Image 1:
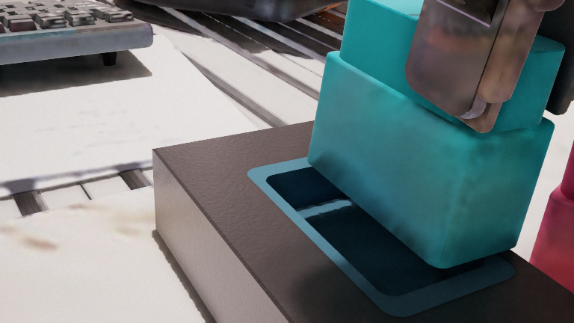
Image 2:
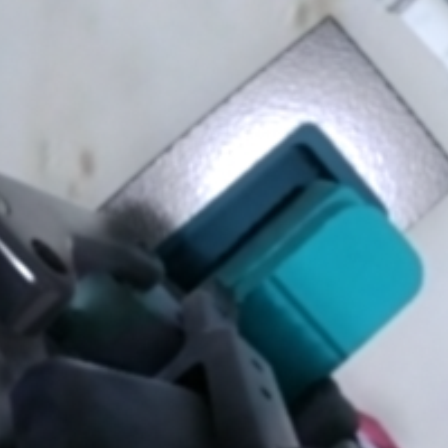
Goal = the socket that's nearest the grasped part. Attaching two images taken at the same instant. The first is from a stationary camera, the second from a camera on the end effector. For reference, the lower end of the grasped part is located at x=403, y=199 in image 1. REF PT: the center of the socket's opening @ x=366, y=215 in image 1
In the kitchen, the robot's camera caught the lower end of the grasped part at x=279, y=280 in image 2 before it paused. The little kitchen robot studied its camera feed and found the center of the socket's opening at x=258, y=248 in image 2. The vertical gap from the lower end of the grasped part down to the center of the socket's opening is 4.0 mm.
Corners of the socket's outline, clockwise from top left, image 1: x=261, y=177, x=351, y=157, x=494, y=262, x=387, y=300
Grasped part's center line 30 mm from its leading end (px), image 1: x=425, y=107
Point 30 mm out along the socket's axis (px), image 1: x=378, y=124
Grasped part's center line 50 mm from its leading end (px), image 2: x=305, y=313
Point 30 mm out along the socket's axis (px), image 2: x=267, y=253
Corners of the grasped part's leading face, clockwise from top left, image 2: x=169, y=311, x=321, y=174, x=386, y=250, x=238, y=383
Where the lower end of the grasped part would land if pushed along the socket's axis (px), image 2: x=277, y=279
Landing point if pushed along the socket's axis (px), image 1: x=401, y=210
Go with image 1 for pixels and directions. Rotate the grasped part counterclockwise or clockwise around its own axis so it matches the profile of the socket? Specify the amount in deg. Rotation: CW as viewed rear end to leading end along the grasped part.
Clockwise, 2 degrees
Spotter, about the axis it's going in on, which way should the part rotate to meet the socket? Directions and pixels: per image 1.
Clockwise
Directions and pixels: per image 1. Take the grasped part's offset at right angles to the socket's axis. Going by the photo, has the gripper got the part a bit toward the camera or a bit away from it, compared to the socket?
A bit away from the camera, 6.4 mm.
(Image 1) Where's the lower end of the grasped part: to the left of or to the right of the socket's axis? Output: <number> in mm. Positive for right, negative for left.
10.1
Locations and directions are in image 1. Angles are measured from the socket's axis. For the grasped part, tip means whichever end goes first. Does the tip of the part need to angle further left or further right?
Further right
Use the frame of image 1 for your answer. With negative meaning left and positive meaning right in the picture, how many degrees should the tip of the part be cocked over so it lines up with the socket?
4°
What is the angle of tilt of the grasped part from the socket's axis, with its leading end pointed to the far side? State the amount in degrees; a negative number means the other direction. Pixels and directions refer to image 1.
-1
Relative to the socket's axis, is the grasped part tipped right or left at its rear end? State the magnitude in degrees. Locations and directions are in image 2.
Right, 1 degree
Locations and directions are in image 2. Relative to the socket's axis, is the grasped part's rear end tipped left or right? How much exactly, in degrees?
Right, 1 degree
